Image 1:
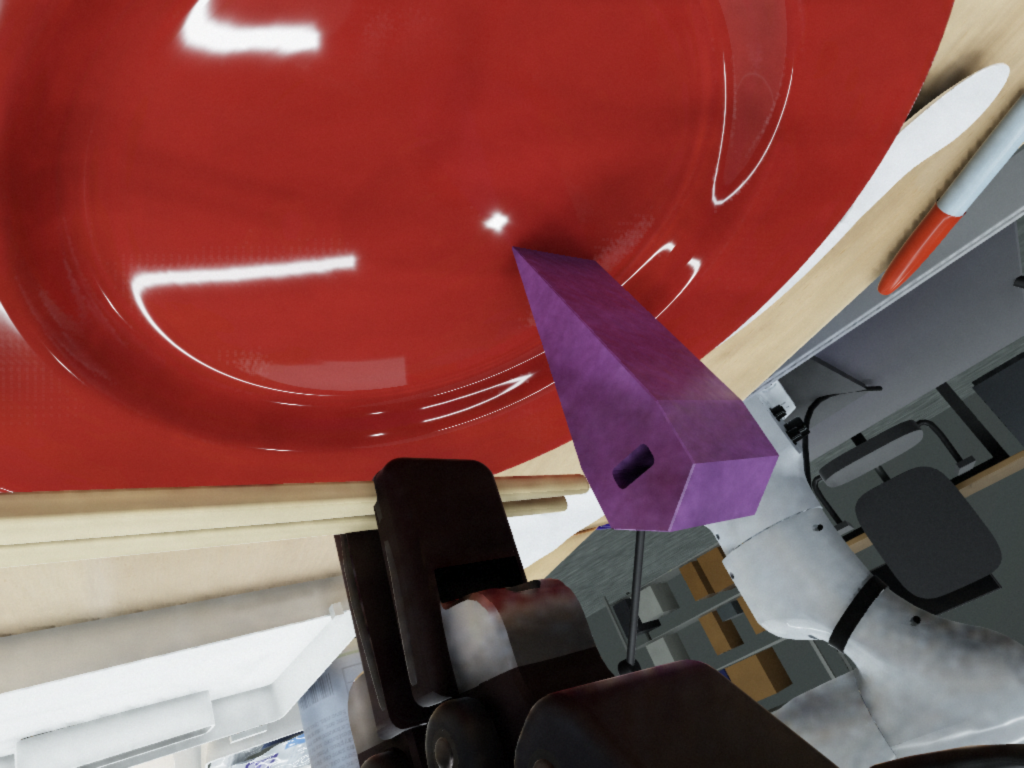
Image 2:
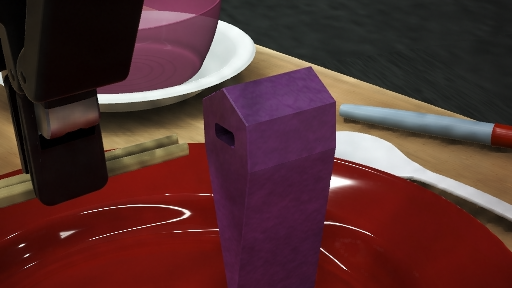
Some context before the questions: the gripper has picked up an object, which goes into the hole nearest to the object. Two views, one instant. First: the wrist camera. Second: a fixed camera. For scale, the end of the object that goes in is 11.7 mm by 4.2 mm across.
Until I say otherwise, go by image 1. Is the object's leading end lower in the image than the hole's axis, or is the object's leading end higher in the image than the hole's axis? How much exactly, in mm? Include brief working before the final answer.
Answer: Leading end at (572, 493), hole at (632, 466)
Gap along the axis ≈ 18.7 mm
Pushed straight in, it lands at (627, 486)
Its miss has a component of 18.9 px toward the bottom of the picture
Scale that way ≈ 4.25 px/mm
Offset = 18.9 / 4.25 = 4.4 mm
Answer: 4.4 mm lower

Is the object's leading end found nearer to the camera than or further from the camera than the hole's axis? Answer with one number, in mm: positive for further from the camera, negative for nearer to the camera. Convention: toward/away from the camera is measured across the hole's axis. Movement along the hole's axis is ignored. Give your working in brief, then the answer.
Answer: Image 1: leading end at (572, 493), hole at (632, 466)
Image 2: leading end at (181, 144), hole at (224, 135)
Let g be the gap along the axis, d the offset away from image 1's camera, and s the offset downward in image 1
s ≈ 4.4 mm
In image 1 it looks 13.7 mm out along the axis: 0.65 g + 0.76 d - 0.02 s = 13.7
In image 2 it looks 14.4 mm out along the axis: 0.89 g - 0.27 d - 0.36 s = 14.4
Solving: g = 18.6 mm, d = 2.2 mm
Answer: 2.2

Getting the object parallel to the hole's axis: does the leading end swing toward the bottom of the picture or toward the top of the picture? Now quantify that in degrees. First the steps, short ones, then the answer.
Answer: Leading end at (572, 493)
50 mm back along its center line: (368, 506)
If it were straight, that would be at (365, 518)
The difference has a component of 11.4 px toward the top of the picture
At about 5.92 px/mm, that's 11.4 / 5.92 = 1.9 mm
Its tail end leans asin(1.9 / 50) = 2° that way, so its leading end points toward the bottom of the picture
Answer: 2° up
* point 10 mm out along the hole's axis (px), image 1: (603, 469)
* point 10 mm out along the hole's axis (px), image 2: (199, 142)
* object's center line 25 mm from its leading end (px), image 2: (111, 163)
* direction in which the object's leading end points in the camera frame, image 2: [0.87, -0.24, 0.43]
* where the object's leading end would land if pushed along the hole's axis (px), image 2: (230, 131)

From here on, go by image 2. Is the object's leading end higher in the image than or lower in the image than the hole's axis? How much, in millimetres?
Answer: 0.9 mm higher
